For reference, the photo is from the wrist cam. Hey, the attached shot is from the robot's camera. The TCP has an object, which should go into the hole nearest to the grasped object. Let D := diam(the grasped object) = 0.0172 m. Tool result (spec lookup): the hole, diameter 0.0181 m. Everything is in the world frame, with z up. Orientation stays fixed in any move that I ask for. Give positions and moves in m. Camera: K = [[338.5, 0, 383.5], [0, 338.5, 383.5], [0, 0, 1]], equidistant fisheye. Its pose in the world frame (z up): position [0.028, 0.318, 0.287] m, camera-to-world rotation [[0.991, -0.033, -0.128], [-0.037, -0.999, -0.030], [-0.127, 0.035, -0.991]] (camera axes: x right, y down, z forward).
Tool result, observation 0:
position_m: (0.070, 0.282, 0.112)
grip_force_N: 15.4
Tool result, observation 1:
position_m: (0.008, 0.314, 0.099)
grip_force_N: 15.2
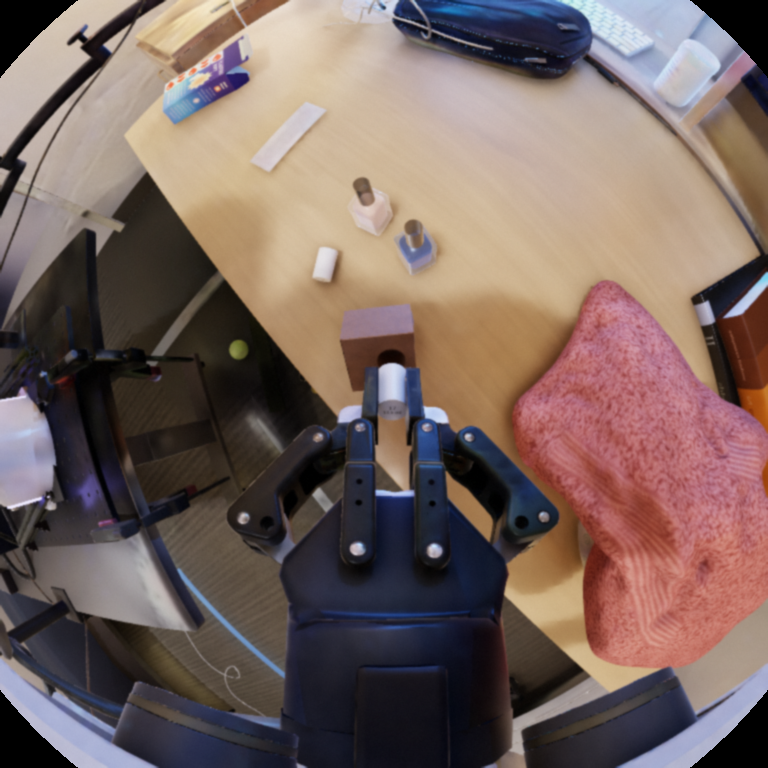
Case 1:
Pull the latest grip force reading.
15.2 N
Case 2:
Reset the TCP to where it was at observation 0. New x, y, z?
(0.070, 0.282, 0.112)
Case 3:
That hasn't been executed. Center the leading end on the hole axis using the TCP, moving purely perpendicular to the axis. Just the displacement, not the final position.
(0.000, -0.004, -0.004)
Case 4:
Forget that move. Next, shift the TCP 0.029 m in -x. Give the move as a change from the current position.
(-0.029, 0.000, 0.000)
